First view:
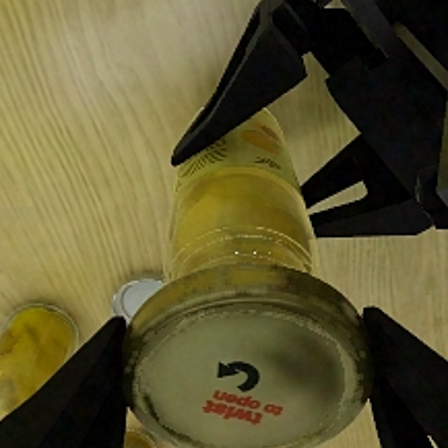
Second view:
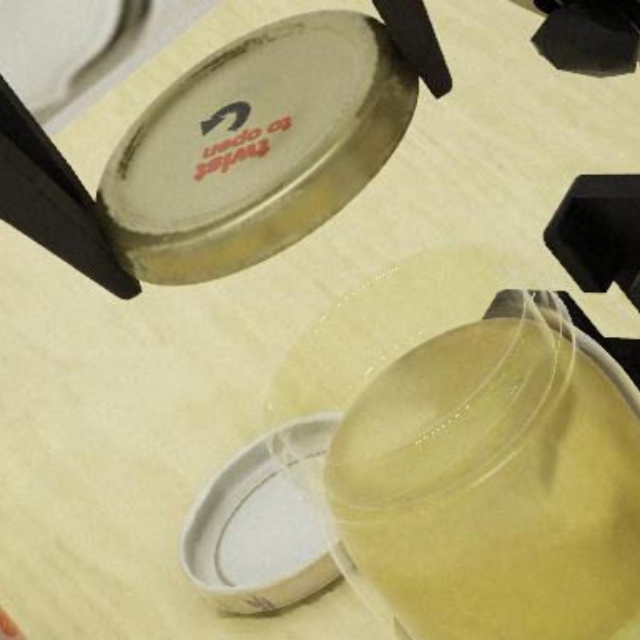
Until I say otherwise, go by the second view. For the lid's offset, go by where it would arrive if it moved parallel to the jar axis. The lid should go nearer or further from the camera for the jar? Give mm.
Nearer, 18 mm.
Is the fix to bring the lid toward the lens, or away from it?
Toward the lens, 18 mm.
